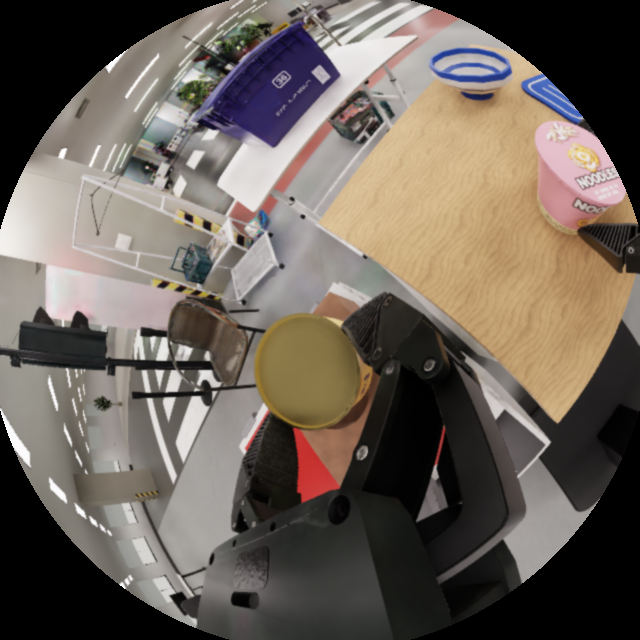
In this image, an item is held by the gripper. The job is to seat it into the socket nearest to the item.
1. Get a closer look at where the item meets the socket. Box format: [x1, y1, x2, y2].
[230, 210, 450, 430]
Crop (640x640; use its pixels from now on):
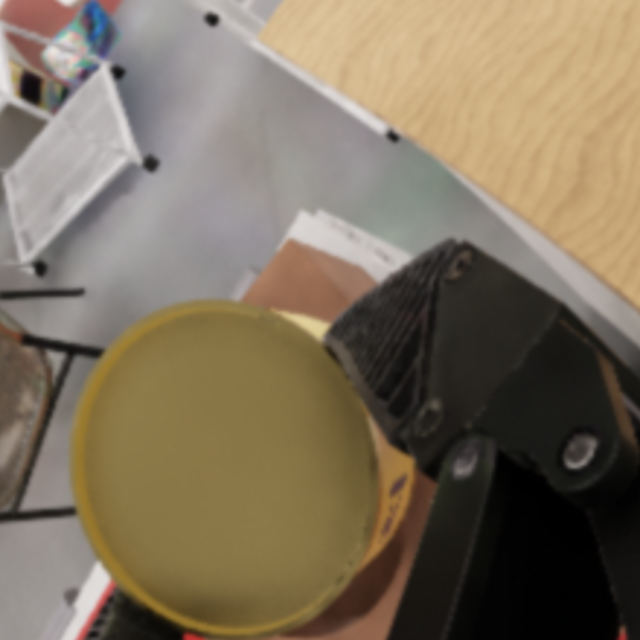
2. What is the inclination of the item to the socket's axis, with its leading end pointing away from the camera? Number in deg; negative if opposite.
11.4
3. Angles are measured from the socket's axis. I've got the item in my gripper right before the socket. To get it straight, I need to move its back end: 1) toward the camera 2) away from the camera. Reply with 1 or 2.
2
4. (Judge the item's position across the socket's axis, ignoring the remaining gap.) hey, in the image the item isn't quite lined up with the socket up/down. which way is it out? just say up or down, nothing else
up
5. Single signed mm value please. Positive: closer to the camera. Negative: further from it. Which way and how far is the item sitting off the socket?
9
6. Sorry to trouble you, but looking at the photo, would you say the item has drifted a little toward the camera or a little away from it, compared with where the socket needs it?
toward
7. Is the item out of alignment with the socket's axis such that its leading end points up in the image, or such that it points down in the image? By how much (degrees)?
up, 6.0 deg
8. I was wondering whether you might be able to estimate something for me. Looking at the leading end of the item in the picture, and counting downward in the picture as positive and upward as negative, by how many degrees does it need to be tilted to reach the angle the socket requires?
+6.0°
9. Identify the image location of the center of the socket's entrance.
(284, 510)
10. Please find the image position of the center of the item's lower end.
(277, 454)
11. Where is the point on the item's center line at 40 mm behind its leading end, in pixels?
(205, 475)
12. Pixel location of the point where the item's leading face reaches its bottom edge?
(302, 588)
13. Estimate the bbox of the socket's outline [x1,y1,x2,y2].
[185, 378, 407, 637]
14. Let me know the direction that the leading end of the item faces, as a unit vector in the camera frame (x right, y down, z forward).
[0.40, 0.07, 0.91]
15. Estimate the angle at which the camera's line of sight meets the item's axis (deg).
23.5 deg
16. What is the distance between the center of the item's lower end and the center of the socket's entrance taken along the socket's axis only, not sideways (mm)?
12 mm
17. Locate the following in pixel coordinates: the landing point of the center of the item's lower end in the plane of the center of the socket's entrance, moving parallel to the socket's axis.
(301, 452)
